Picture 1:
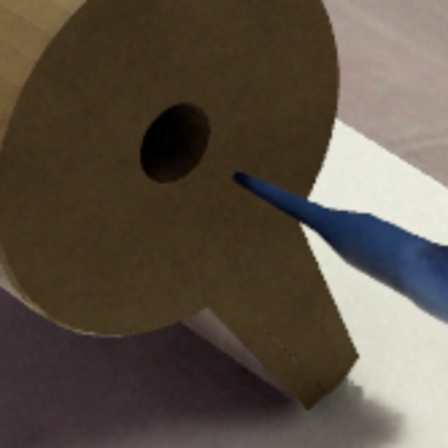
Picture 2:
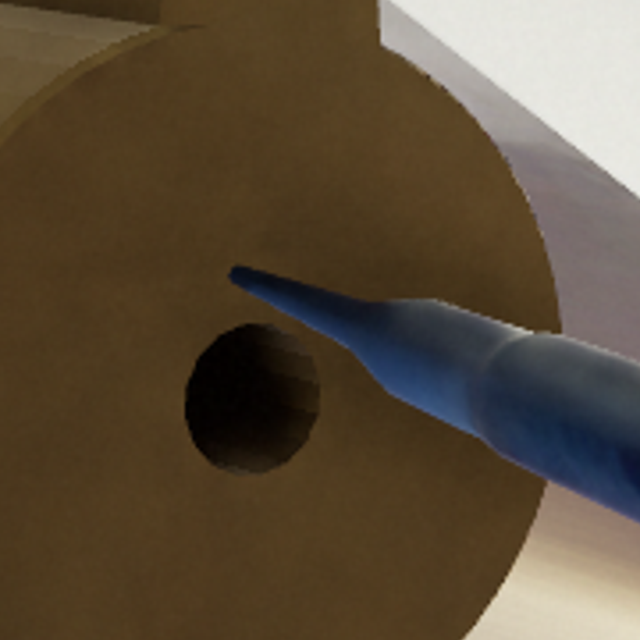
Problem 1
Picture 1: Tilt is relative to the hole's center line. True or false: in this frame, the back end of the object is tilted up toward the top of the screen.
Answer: True
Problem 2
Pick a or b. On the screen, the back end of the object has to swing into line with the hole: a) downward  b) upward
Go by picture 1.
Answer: a
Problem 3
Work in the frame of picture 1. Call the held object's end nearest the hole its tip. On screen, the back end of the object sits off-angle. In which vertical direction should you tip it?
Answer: Down
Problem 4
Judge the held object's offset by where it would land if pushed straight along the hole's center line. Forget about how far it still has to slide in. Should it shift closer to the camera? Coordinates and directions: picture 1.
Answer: Yes
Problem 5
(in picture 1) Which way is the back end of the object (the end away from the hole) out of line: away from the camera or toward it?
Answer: Toward it
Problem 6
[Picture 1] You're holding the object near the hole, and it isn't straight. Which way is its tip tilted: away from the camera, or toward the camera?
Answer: away
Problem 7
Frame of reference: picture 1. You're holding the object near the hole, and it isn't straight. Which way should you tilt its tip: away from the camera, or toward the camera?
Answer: toward
